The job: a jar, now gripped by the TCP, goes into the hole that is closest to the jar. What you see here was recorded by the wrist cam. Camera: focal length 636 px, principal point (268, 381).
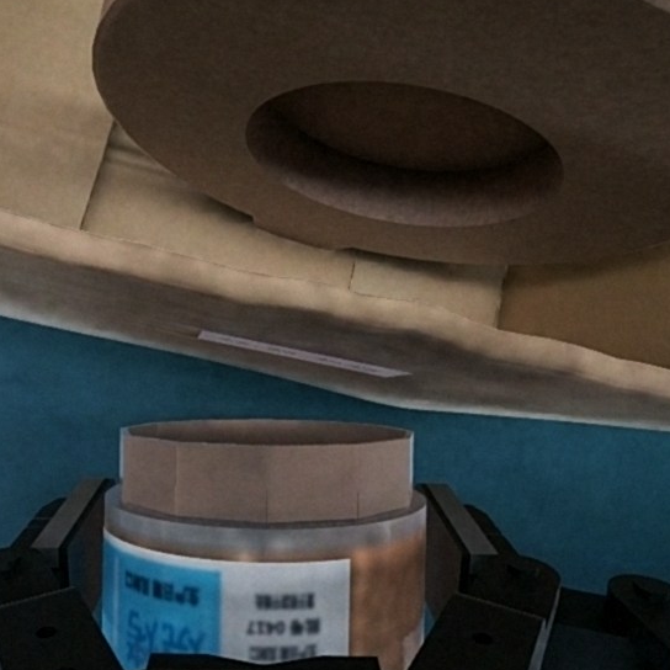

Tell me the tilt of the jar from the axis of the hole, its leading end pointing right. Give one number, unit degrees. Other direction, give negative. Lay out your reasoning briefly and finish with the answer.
Leading end at (266, 428)
50 mm back along its center line: (262, 655)
If it were straight, that would be at (215, 656)
The difference has a component of 45.4 px right
At about 4.6 px/mm, that's 45.4 / 4.6 = 9.9 mm
Its tail end leans asin(9.9 / 50) = 11° that way, so its leading end points left
Answer: -11

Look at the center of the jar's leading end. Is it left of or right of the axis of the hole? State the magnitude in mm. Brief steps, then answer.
Leading end at (266, 428), hole at (396, 169)
Gap along the axis ≈ 63.1 mm
Pushed straight in, it lands at (328, 154)
Its miss has a component of 69.3 px left
Scale that way ≈ 4.46 px/mm
Offset = 69.3 / 4.46 = 15.5 mm
Answer: Left, 15.5 mm

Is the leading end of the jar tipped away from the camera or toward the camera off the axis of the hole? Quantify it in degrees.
Toward, 5 degrees
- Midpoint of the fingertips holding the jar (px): (264, 517)
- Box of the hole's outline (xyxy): [245, 81, 563, 226]
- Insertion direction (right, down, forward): [0.22, -0.97, 0.06]
